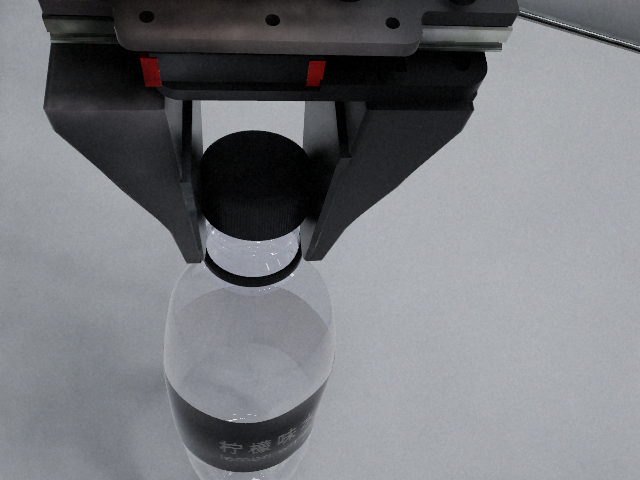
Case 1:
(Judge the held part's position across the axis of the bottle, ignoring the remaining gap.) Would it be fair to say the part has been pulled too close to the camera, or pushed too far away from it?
pulled

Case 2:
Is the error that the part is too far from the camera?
No

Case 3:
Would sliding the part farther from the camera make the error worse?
No
